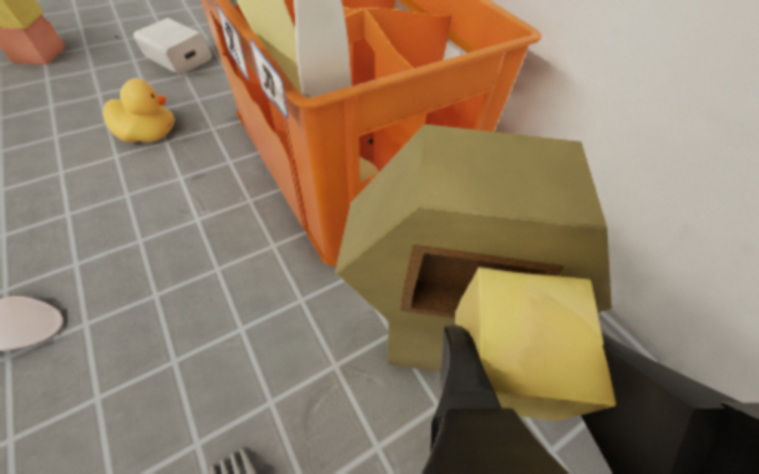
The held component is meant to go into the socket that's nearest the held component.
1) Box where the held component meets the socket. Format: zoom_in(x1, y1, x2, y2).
zoom_in(339, 54, 759, 474)
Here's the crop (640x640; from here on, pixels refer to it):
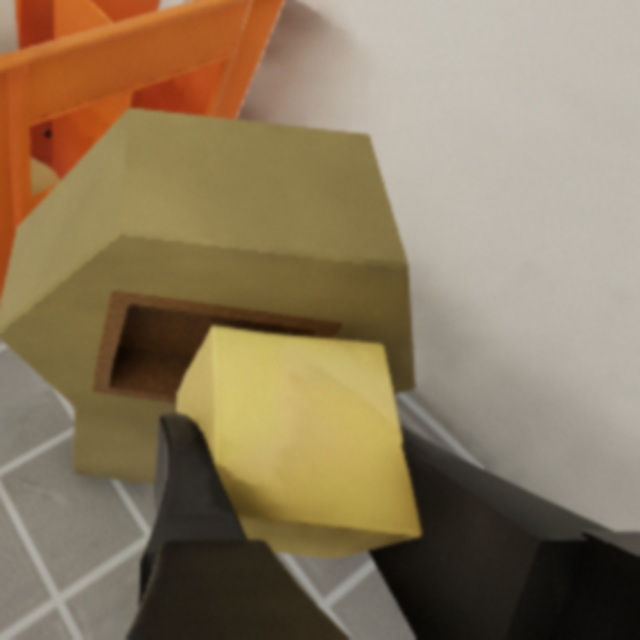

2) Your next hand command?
Swing the held component's rear end 4° toward the camera, pivoting on its leading end. Move the held component 14.5 mm left. Then slide it straight in.

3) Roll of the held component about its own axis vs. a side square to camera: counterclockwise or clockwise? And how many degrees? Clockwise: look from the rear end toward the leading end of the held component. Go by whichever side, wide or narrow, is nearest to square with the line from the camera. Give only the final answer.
clockwise, 22°
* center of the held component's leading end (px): [268, 368]
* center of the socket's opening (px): [201, 362]
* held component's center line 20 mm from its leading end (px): [278, 459]
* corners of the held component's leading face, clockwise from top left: [211, 323], [389, 341], [312, 404], [173, 389]
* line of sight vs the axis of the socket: 62°
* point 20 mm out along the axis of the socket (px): [203, 446]
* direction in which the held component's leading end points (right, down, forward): [0.10, -0.84, 0.53]
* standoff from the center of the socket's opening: 2.4 mm
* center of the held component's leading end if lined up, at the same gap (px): [201, 371]
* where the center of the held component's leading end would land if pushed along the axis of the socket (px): [267, 359]
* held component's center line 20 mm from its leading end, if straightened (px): [277, 457]
